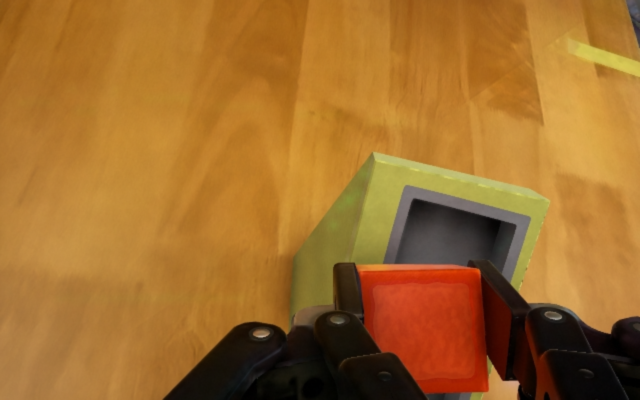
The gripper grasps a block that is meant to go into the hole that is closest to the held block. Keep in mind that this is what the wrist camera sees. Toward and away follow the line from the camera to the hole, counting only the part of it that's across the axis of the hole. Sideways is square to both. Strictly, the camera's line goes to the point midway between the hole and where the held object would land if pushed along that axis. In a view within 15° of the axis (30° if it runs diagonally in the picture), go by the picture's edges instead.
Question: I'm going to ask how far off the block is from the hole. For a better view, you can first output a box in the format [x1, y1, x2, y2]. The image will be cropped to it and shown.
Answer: [200, 20, 580, 400]
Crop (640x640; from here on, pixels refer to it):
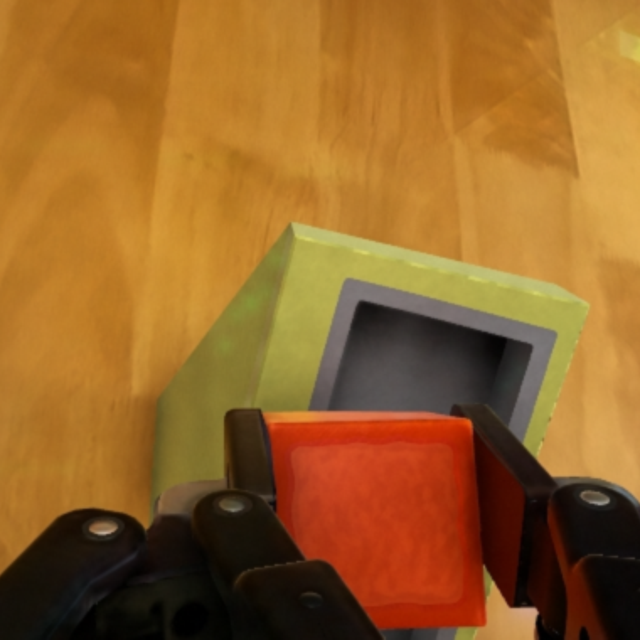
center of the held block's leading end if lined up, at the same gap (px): (440, 441)

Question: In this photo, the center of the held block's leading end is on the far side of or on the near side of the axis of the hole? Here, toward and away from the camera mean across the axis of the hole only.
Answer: far side

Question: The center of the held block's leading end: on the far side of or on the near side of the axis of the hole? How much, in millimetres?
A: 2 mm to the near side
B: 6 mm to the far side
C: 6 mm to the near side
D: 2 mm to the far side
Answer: B
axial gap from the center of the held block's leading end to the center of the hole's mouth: 22 mm
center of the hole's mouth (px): (420, 405)

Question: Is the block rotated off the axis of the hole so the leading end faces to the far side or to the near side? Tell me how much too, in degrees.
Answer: 15 deg to the far side

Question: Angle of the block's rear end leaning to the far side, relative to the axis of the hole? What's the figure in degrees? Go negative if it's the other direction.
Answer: -15

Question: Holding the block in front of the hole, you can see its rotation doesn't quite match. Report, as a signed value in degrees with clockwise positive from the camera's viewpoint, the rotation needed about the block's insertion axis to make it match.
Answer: +15 degrees

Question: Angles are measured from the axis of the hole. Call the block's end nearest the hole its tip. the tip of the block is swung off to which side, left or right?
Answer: left
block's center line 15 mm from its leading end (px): (360, 511)
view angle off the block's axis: 13 deg

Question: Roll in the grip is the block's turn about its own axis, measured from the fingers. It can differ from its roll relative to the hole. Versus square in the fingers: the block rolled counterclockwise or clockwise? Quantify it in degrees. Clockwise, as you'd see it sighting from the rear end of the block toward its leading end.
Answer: 1 deg counterclockwise
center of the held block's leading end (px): (345, 500)
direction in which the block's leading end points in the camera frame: [-0.02, 0.09, 1.00]
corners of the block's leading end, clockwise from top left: (256, 412), (428, 408), (436, 589), (261, 594)
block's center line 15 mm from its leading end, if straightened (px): (353, 535)
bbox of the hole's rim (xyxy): [310, 299, 537, 507]
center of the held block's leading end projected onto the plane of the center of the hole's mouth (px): (336, 459)
